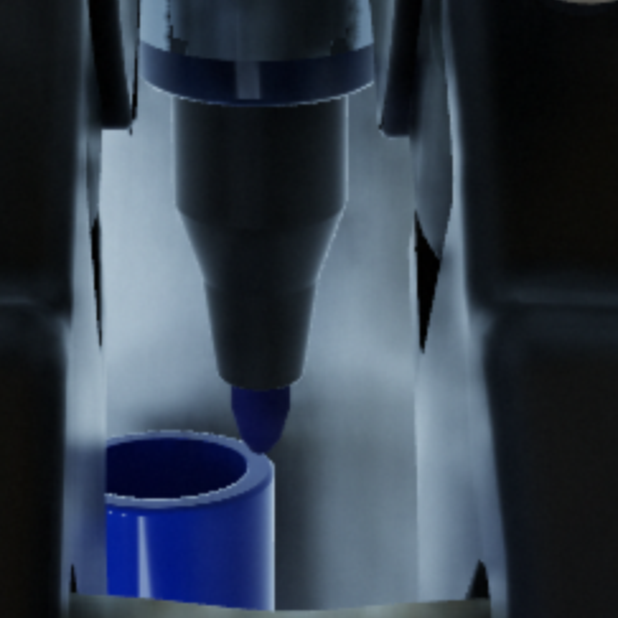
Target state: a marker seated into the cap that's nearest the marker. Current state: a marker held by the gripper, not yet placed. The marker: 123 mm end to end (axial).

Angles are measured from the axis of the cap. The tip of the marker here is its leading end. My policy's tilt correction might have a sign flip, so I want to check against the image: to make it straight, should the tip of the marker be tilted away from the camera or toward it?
The tip should be tilted toward the camera.
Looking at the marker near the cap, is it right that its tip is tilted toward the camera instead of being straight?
No
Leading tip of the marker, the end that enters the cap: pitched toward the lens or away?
Away
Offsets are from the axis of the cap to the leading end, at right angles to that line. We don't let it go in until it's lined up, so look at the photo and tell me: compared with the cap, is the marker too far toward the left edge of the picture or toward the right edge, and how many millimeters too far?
Toward the right edge, 7.7 mm
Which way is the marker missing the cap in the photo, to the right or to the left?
It's missing it to the right.
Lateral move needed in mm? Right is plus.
-7.7 mm
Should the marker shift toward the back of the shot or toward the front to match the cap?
Toward the back
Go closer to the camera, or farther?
Farther.
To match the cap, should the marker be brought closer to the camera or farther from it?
Farther
